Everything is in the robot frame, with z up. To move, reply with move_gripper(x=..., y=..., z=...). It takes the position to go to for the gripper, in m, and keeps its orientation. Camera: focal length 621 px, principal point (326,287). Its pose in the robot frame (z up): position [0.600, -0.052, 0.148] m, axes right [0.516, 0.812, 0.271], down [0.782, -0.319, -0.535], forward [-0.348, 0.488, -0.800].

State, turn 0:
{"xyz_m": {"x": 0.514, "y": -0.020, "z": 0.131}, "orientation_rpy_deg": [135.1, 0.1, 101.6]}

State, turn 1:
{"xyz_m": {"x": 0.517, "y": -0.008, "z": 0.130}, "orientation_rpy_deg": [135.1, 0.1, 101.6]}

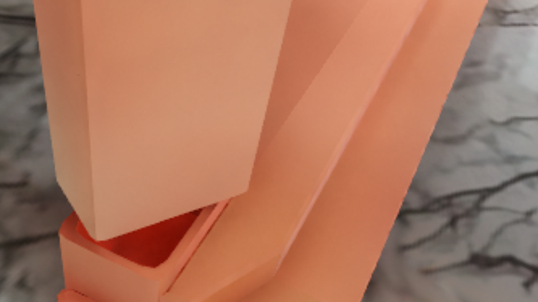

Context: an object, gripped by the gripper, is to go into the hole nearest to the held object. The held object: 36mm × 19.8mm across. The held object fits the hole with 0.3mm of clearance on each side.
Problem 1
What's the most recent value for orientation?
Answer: [135.1, 0.1, 101.6]
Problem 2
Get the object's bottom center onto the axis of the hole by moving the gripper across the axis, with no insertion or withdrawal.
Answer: move_gripper(x=0.517, y=-0.007, z=0.130)
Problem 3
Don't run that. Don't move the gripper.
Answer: move_gripper(x=0.517, y=-0.008, z=0.130)
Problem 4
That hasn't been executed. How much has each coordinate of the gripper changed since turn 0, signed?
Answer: {"x": 0.003, "y": 0.012, "z": -0.001}
